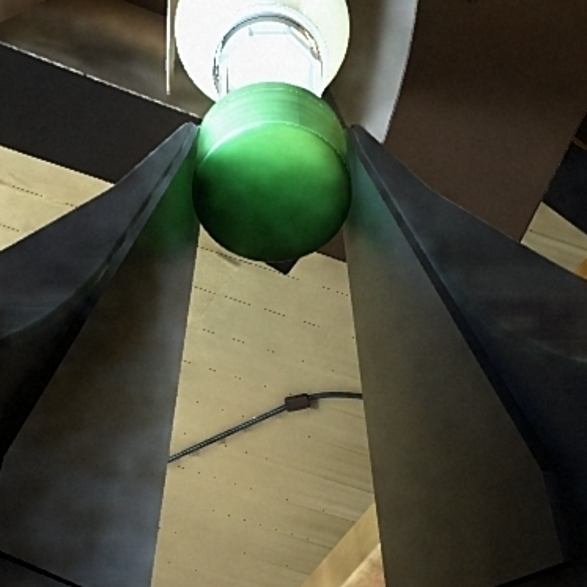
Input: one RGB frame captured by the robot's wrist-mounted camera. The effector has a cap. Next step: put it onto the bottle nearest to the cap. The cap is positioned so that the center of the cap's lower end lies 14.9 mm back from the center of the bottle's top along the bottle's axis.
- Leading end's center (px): (270, 150)
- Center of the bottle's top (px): (269, 85)
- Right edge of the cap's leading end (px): (345, 150)
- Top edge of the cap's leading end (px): (271, 80)
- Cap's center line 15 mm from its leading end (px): (272, 191)
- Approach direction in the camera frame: [0.01, -0.27, 0.96]
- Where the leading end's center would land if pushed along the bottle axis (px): (268, 126)
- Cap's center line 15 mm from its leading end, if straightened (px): (273, 180)

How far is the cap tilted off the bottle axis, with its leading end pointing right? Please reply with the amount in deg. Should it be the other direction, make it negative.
0.9

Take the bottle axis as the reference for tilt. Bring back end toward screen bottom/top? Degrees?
Toward screen top, 7.5°

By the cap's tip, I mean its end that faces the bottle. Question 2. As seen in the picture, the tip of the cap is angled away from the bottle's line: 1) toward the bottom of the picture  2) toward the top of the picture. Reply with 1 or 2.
2

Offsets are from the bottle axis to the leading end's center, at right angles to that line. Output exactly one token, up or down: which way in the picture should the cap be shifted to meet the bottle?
up
